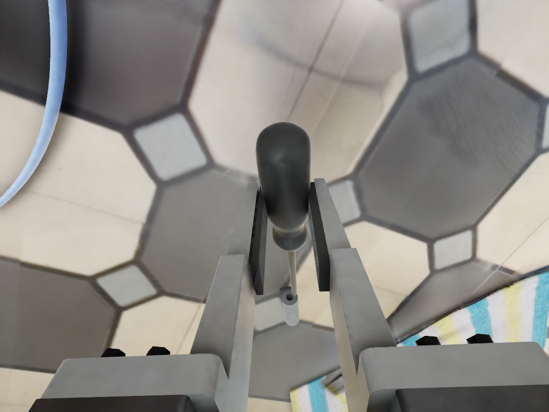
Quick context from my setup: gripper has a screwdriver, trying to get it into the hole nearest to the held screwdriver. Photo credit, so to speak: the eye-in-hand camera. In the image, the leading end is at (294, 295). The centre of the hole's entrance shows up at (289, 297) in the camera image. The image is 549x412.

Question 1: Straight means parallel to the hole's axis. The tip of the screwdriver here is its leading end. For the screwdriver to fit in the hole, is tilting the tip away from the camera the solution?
No

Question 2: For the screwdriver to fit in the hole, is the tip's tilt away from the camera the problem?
Yes

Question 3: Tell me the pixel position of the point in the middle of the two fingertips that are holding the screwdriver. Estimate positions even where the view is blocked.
(286, 196)

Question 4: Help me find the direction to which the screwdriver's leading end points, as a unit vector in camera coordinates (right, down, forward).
[0.08, 0.53, 0.85]

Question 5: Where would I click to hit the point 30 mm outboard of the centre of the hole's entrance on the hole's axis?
(287, 280)

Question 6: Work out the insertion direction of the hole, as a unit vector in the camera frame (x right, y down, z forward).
[0.09, 0.66, 0.75]

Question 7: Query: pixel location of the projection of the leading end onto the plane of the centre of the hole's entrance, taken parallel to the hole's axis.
(294, 297)
